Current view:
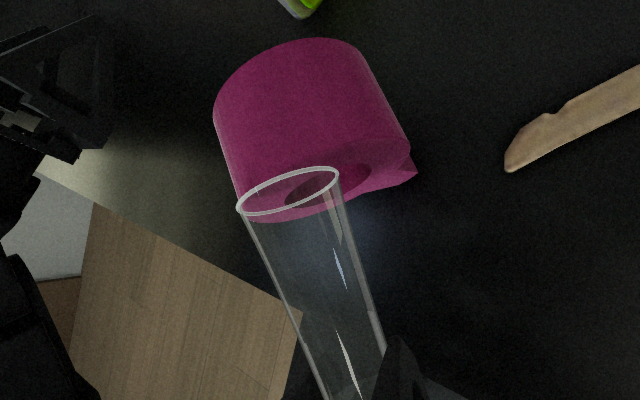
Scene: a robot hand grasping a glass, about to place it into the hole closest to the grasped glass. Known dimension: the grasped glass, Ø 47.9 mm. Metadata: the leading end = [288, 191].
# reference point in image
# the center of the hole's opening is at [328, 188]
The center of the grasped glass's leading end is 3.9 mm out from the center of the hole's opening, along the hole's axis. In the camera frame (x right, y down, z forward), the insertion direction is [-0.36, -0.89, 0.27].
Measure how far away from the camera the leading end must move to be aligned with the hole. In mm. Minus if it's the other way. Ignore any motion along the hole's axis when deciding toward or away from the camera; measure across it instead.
+30.0
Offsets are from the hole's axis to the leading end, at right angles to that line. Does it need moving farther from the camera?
Yes.
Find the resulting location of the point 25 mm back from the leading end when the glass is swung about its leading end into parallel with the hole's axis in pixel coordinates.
[308, 243]
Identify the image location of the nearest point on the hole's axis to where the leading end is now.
[331, 194]
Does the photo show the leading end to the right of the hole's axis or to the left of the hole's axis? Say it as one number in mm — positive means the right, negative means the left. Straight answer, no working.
-19.1
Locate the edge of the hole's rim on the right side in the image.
[372, 170]
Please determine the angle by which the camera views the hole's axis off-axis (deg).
73
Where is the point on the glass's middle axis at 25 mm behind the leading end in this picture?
[308, 244]
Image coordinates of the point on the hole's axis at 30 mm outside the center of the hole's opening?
[349, 238]
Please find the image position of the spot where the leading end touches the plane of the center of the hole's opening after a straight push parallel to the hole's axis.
[285, 184]
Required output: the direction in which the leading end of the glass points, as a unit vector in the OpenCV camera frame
[-0.36, -0.91, 0.23]
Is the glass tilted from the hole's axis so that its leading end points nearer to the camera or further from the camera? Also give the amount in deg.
3 degrees nearer
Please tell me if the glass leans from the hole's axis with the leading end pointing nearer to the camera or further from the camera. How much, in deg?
3 degrees nearer
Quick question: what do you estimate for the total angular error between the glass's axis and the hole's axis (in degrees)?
3
